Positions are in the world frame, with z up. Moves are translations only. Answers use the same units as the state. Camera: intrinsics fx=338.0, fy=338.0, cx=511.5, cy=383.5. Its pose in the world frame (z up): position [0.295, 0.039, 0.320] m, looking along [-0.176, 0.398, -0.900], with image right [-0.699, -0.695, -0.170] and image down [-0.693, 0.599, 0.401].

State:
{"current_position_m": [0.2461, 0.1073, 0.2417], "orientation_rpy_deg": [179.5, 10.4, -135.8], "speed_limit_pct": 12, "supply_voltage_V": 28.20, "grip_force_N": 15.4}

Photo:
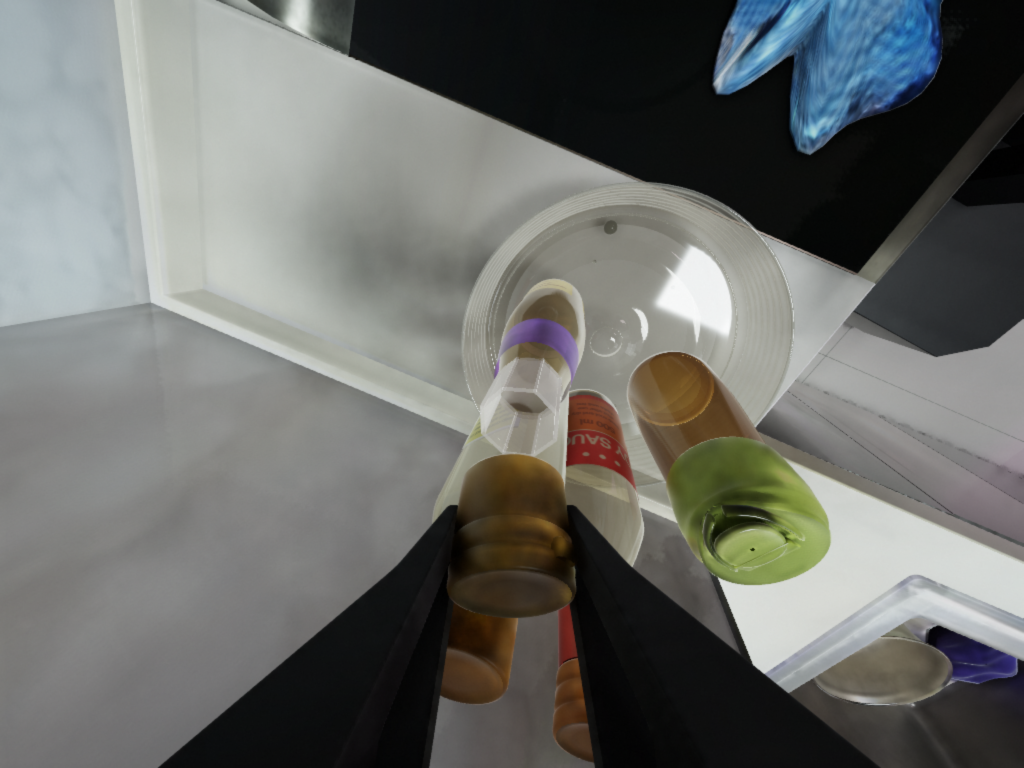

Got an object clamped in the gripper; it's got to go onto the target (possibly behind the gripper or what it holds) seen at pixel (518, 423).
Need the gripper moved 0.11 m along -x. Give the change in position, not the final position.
[-0.1100, 0.0000, 0.0000]

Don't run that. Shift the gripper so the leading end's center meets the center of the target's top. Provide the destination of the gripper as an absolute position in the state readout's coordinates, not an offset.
[0.2588, 0.0943, 0.2315]
